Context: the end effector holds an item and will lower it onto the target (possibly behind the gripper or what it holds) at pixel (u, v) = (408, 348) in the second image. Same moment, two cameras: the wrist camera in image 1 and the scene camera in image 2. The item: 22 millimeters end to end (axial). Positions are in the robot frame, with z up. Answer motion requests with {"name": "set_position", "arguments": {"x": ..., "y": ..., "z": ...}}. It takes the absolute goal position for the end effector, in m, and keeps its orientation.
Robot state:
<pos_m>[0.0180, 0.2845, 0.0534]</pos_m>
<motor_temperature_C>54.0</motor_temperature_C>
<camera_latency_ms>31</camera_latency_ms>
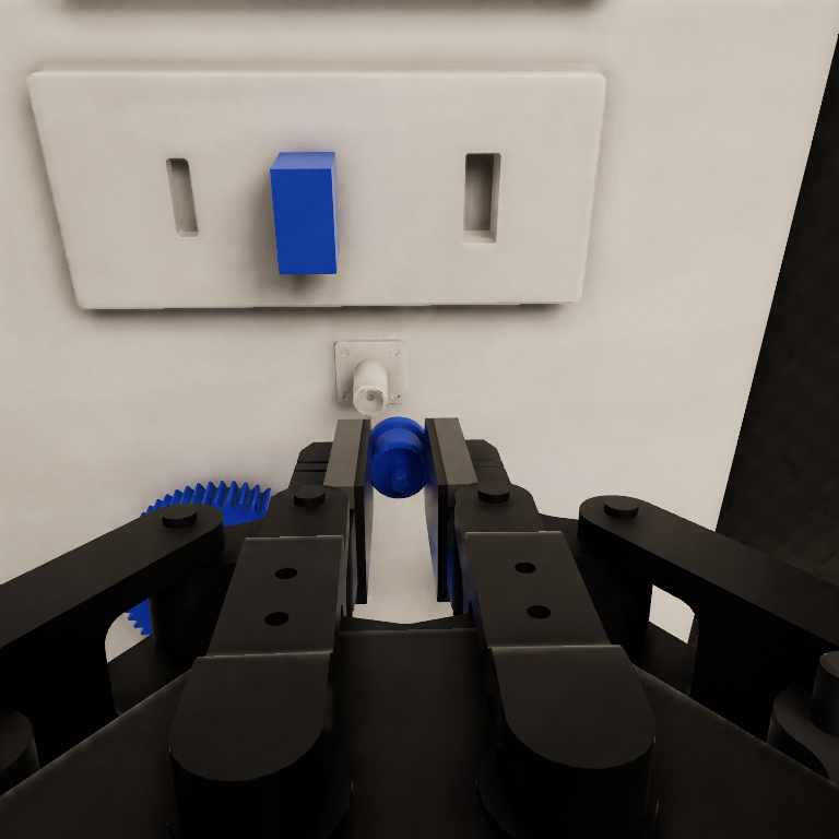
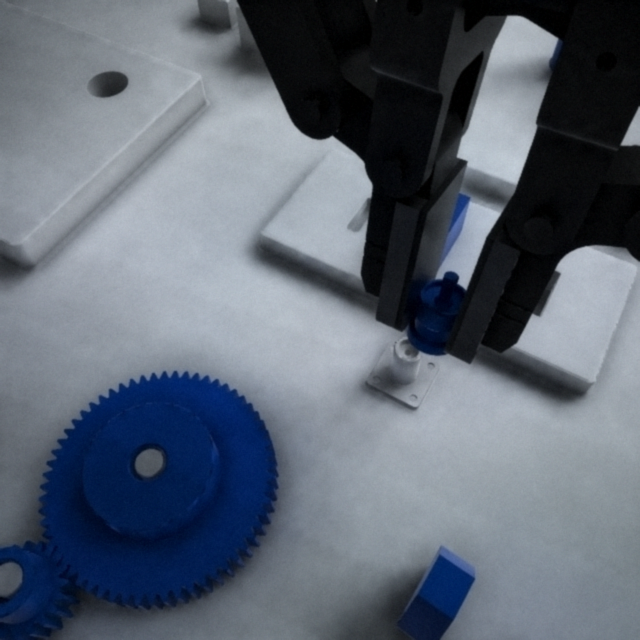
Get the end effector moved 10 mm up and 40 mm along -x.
{"name": "set_position", "arguments": {"x": -0.0220, "y": 0.2845, "z": 0.0634}}
